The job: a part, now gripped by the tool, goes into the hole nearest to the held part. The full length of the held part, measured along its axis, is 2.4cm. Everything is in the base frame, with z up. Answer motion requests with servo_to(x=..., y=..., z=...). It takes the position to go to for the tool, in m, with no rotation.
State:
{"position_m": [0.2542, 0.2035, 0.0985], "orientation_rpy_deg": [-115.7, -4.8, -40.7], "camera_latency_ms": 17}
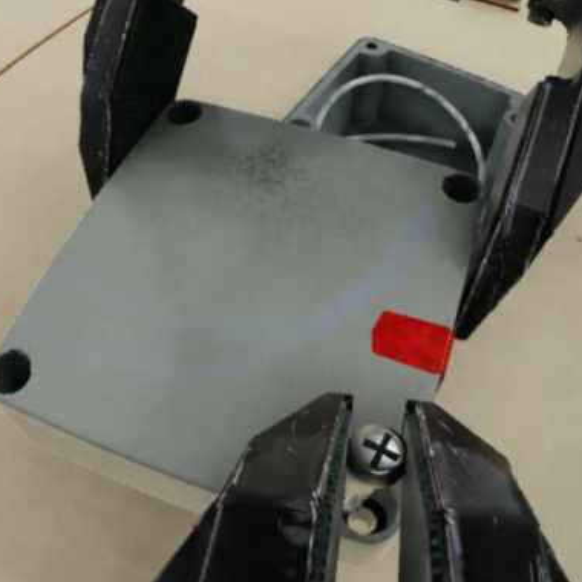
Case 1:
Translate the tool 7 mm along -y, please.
servo_to(x=0.2542, y=0.1965, z=0.0985)
